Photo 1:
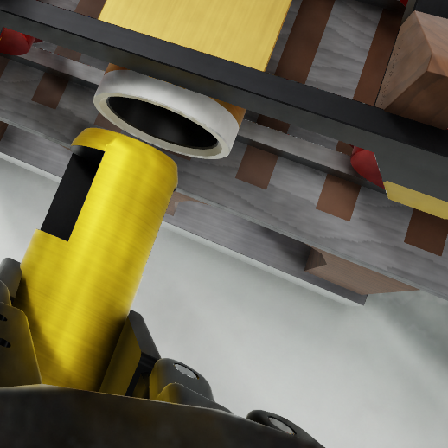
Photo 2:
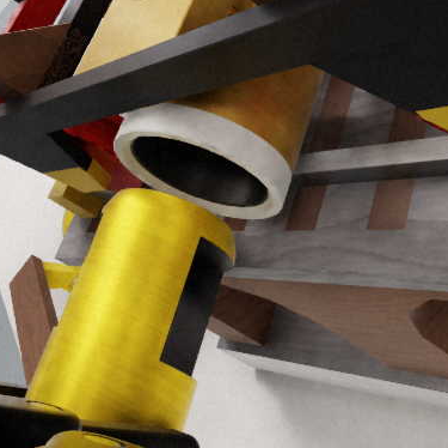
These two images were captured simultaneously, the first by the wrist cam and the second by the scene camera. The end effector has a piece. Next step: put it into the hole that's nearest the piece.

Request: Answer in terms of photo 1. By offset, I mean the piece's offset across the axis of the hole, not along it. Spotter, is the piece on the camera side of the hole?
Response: No

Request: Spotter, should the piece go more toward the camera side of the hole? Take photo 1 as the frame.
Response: Yes

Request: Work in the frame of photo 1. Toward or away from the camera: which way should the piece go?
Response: Toward the camera

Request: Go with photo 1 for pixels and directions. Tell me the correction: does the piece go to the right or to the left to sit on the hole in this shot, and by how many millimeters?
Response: To the right, 5.1 millimeters
